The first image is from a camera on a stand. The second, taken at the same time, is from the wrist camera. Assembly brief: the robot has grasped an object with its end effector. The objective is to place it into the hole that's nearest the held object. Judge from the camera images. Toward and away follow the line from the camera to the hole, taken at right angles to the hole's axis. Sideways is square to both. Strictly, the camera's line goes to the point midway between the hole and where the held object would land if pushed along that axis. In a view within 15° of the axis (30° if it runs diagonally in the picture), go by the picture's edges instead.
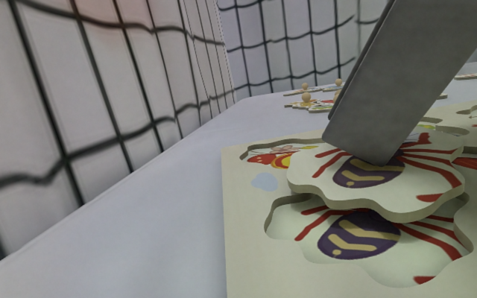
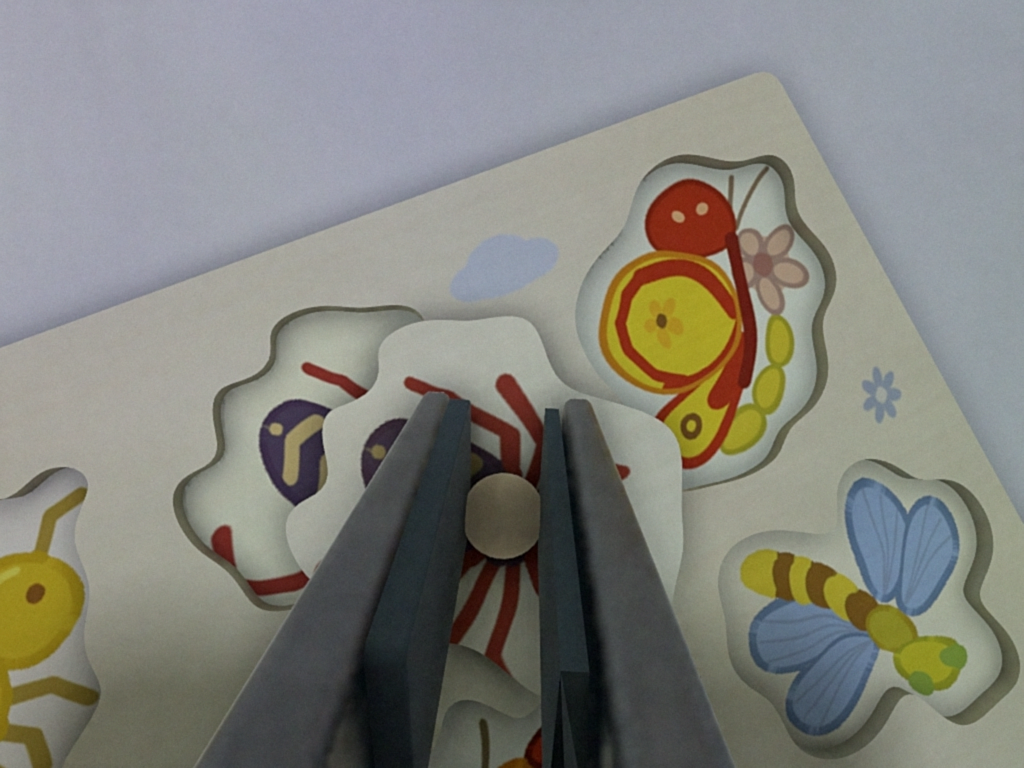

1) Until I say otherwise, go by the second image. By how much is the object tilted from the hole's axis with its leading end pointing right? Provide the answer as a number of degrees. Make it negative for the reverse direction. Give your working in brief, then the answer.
Leading end at (489,502)
10 mm back along its center line: (486,508)
If it were straight, that would be at (495,508)
The difference has a component of 9.1 px left
At about 6.57 px/mm, that's 9.1 / 6.57 = 1.4 mm
Its back end leans asin(1.4 / 10) = 8° that way, so its leading end points right
Answer: 8
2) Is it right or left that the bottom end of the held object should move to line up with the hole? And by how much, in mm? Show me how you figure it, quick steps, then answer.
Leading end at (489,502), hole at (376,474)
Gap along the axis ≈ 7.6 mm
Pushed straight in, it lands at (485,498)
Its miss has a component of 110.2 px right
Scale that way ≈ 5.52 px/mm
Offset = 110.2 / 5.52 = 20.0 mm
Answer: 20.0 mm left
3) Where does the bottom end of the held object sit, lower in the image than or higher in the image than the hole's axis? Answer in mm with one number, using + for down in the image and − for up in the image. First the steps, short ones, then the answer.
Leading end at (489,502), hole at (376,474)
Gap along the axis ≈ 7.6 mm
Pushed straight in, it lands at (485,498)
Its miss has a component of 25.5 px down in the image
Scale that way ≈ 5.56 px/mm
Offset = 25.5 / 5.56 = 4.6 mm
Answer: 4.6
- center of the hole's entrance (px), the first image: (364,208)
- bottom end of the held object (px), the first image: (374,164)
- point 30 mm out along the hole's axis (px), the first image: (359,118)
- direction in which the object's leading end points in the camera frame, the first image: [0.21, 0.90, 0.38]
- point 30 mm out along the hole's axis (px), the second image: (346,482)
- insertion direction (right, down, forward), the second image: [-0.13, 0.14, 0.98]
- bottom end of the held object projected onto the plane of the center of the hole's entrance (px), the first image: (375,183)
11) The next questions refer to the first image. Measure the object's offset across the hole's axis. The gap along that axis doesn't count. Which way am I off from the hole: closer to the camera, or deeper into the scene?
Deeper into the scene.
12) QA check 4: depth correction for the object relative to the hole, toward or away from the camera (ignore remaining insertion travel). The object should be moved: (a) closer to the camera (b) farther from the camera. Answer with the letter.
a
